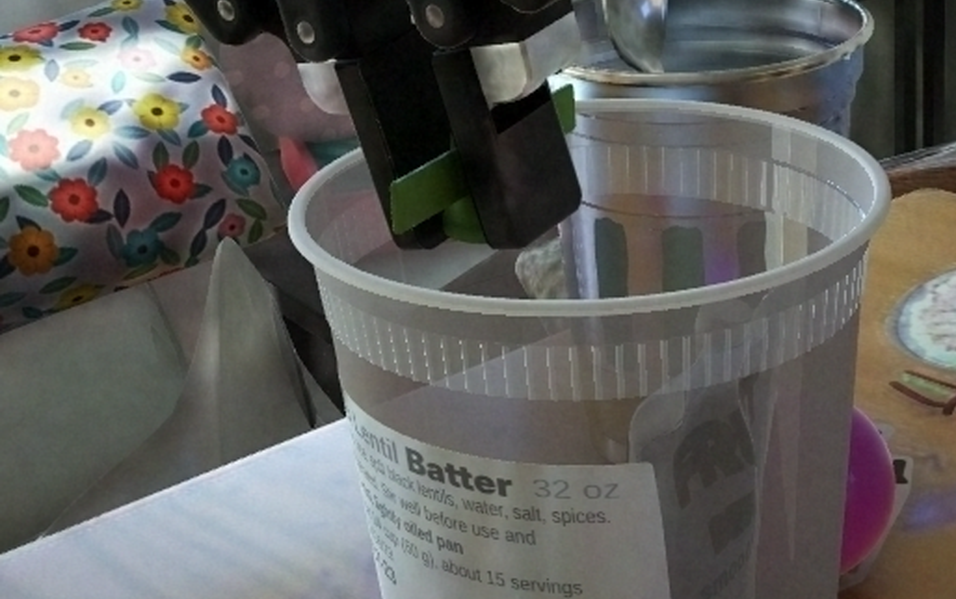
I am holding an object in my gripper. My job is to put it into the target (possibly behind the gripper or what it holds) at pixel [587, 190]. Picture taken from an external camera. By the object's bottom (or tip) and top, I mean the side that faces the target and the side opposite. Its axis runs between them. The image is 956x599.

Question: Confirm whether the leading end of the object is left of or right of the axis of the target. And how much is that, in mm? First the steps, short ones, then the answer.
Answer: Bottom at (492, 228), target at (587, 190)
Gap along the axis ≈ 2.8 mm
Pushed straight in, it lands at (493, 242)
Its miss has a component of 96.8 px left
Scale that way ≈ 5.29 px/mm
Offset = 96.8 / 5.29 = 18.3 mm
So: Left, 18.3 mm
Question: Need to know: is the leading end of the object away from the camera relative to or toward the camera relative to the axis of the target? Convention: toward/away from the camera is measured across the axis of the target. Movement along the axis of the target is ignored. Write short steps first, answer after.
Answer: Bottom at (492, 228), target at (587, 190)
Gap along the axis ≈ 2.8 mm
Pushed straight in, it lands at (493, 242)
Its miss has a component of 46.2 px toward the camera
Scale that way ≈ 1.83 px/mm
Offset = 46.2 / 1.83 = 25.2 mm
So: Toward
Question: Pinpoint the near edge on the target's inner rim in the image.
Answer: (600, 299)
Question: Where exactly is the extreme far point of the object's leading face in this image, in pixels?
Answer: (492, 212)
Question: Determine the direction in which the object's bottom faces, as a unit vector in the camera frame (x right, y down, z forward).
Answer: [0.04, 0.94, 0.34]
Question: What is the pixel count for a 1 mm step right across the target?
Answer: 5.1
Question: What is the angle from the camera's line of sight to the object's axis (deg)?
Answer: 71 degrees
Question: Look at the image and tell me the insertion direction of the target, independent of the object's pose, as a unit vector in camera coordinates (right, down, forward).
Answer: [0.05, 0.93, 0.36]
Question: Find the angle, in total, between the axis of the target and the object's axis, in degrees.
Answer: 1 degree
